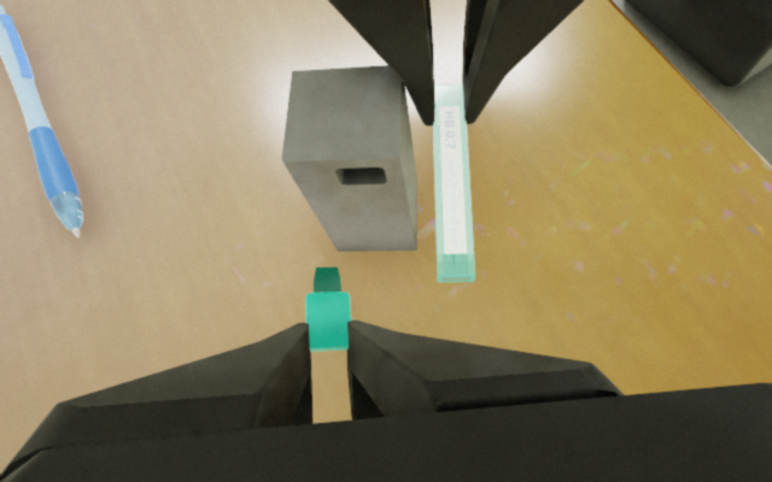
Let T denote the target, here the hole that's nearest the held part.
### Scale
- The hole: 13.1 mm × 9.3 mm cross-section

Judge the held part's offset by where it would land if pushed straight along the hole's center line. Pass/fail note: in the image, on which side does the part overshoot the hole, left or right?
Left
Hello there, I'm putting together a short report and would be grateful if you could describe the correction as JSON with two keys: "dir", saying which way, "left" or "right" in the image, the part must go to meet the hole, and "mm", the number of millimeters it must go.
{"dir": "right", "mm": 7.3}
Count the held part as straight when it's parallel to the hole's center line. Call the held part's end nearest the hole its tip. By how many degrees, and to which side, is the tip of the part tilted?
5.6° to the left
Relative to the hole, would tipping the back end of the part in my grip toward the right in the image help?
No
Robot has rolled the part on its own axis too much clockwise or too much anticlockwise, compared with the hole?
clockwise
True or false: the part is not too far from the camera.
True
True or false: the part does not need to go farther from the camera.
False
